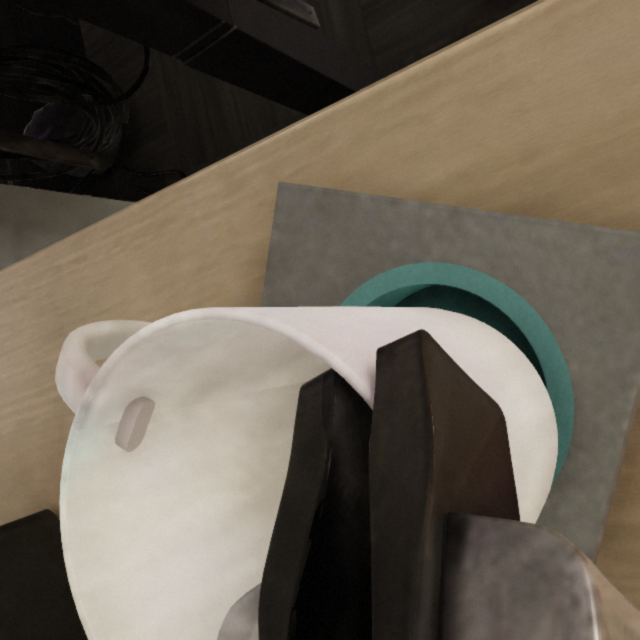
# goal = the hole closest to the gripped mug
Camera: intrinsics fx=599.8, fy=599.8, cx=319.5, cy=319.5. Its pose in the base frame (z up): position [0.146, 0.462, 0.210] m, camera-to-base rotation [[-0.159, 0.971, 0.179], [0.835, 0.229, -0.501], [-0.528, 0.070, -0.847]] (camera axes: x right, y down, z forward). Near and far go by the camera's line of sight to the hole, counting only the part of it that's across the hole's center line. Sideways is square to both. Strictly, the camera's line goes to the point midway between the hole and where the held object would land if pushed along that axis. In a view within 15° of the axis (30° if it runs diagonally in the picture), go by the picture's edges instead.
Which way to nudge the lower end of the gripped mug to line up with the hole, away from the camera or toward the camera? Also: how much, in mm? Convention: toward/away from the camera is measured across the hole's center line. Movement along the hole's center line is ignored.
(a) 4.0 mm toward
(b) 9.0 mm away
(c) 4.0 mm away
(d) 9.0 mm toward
c
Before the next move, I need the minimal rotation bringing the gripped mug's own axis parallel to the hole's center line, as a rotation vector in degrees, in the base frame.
[0, 0, 0]
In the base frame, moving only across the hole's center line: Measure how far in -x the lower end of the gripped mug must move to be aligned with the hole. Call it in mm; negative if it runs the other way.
2.5
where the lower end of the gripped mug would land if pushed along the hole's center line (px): (450, 419)
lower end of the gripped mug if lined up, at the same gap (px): (405, 412)
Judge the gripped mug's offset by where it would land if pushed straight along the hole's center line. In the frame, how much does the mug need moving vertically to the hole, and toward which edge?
7.3 mm, toward the top edge
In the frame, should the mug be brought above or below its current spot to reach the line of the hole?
Above
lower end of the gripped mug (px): (430, 430)
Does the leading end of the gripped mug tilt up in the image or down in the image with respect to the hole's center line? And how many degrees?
0°
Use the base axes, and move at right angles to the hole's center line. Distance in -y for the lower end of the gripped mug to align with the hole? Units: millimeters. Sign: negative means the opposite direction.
8.0
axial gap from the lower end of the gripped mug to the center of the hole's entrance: 14.8 mm
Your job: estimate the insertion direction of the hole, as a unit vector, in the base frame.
[0.00, 0.00, -1.00]
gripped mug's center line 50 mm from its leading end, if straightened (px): (335, 489)
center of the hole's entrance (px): (425, 402)
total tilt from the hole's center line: 0°
